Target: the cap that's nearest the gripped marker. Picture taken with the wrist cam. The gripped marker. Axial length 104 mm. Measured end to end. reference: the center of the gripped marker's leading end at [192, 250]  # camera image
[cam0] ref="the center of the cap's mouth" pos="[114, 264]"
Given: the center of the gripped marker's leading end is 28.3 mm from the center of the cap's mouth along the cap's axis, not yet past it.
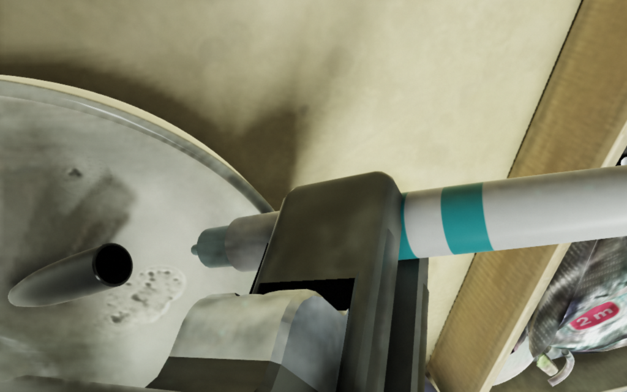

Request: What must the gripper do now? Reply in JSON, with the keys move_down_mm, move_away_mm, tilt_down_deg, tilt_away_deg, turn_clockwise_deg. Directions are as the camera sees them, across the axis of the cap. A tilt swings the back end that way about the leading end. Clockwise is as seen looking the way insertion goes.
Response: {"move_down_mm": -2.9, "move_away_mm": -0.8, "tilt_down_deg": -7, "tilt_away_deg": 4, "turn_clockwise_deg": 0}

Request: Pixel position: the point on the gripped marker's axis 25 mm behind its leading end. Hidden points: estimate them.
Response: [273, 240]

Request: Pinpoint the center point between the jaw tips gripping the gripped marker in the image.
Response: [358, 215]

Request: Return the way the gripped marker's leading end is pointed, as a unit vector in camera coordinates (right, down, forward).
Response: [-0.84, 0.15, 0.52]

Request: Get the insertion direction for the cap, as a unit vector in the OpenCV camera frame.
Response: [-0.85, 0.29, 0.45]
